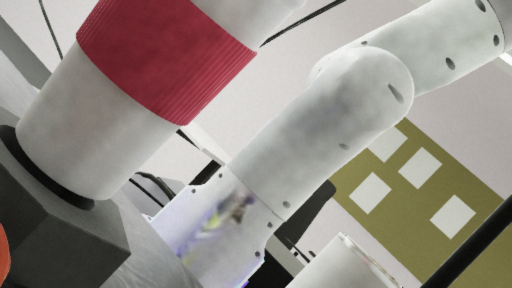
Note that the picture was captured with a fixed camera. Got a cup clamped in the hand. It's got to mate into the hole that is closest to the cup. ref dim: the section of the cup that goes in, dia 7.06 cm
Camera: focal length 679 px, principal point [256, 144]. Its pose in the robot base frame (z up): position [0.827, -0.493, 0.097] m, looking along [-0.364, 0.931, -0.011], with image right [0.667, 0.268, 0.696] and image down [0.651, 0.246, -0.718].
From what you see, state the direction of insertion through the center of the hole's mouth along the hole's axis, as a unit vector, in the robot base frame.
[0.00, 0.00, -1.00]
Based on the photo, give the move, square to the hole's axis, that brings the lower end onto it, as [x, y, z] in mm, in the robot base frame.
[-4.4, -1.3, 0.0]
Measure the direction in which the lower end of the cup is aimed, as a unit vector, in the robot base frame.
[-0.02, 0.15, -0.99]
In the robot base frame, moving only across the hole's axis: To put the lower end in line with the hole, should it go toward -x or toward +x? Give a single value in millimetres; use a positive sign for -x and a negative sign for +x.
+4.4
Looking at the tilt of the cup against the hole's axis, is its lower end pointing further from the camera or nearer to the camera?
Further
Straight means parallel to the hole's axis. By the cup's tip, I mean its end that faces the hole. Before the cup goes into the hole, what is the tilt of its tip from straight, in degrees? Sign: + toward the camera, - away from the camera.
-8°
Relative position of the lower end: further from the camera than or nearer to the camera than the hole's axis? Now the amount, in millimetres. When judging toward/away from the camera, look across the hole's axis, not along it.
Can't tell exactly from this view: somewhere between 6.0 mm nearer and 4.0 mm further. A closer look or another angle would help.
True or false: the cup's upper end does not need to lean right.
false
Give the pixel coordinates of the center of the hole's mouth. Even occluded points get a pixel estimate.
[48, 167]
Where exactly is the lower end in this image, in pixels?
[64, 161]
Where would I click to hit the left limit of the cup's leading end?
[17, 124]
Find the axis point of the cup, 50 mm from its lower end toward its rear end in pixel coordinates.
[118, 97]
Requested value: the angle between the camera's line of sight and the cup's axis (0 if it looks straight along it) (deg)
69°
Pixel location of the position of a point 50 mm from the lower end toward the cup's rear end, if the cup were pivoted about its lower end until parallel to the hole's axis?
[124, 99]
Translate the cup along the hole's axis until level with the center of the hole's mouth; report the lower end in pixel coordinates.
[53, 173]
